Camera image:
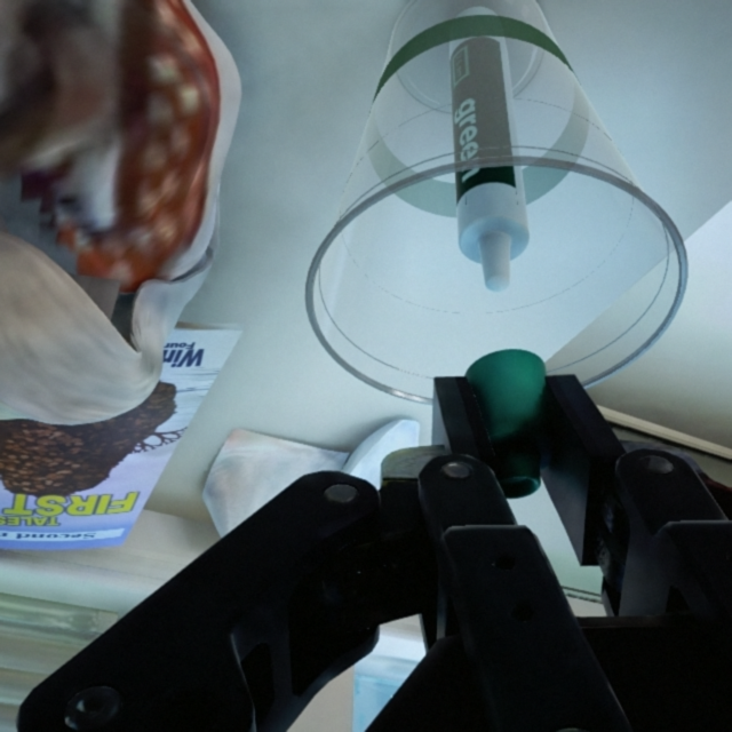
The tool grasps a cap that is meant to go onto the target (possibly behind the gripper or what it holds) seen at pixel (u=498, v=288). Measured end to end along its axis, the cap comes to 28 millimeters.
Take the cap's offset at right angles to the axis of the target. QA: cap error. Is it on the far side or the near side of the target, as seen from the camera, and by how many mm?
Near side, 7.1 mm
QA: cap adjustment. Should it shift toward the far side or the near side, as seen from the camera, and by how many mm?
Far side, 7.1 mm
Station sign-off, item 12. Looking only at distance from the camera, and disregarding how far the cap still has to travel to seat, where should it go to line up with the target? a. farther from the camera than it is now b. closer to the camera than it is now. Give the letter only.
a
